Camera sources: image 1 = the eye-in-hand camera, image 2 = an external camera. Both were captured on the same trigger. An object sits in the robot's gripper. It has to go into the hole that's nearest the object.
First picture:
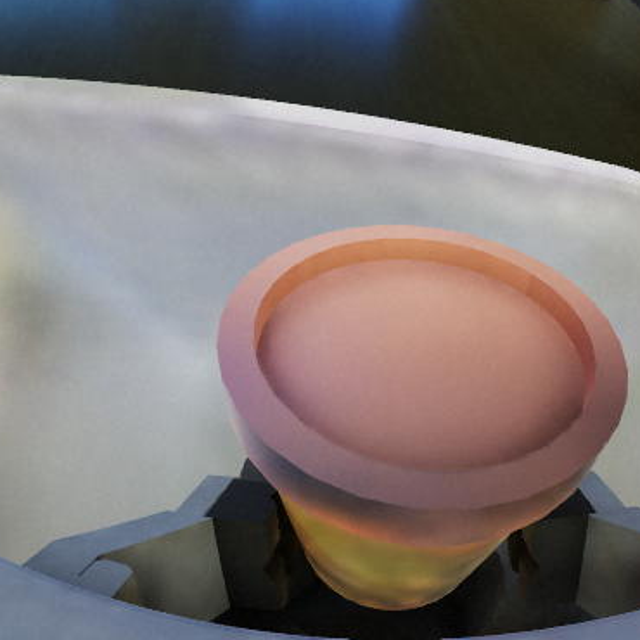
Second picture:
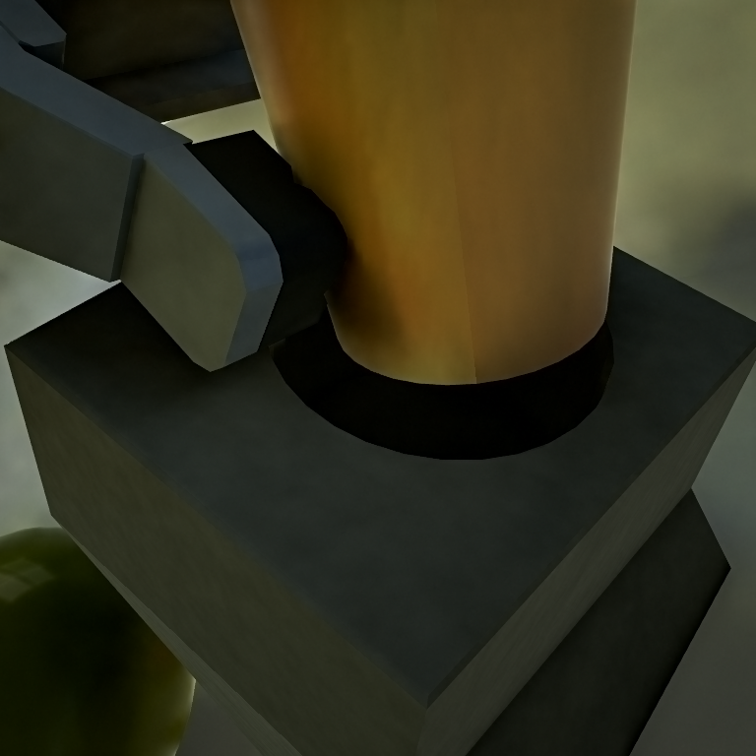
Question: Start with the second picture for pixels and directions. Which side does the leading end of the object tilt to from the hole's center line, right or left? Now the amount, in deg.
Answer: 15° right
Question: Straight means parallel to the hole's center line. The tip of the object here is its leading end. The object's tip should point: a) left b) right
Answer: a
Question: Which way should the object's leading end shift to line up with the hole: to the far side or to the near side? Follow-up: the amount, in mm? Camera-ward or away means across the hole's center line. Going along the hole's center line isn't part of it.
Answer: 2.6 mm to the far side
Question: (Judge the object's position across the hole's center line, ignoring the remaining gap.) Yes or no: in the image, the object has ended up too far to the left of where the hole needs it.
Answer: No
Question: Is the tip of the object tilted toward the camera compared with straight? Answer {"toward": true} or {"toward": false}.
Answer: {"toward": true}
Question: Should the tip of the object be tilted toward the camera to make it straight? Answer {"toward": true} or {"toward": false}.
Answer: {"toward": false}
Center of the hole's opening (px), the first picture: (386, 562)
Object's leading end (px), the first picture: (390, 530)
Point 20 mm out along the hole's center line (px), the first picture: (398, 491)
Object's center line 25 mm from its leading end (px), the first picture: (403, 463)
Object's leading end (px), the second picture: (468, 311)
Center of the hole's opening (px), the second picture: (440, 325)
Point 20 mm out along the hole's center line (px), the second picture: (461, 202)
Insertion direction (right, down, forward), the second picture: [-0.08, 0.70, 0.71]
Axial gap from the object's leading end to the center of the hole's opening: 5.5 mm
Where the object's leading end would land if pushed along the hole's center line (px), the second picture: (462, 342)
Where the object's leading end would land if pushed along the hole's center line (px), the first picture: (387, 548)
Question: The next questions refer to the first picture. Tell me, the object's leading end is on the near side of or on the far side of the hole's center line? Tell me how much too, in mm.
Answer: 4.2 mm to the far side
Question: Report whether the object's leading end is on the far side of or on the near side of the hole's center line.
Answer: Far side
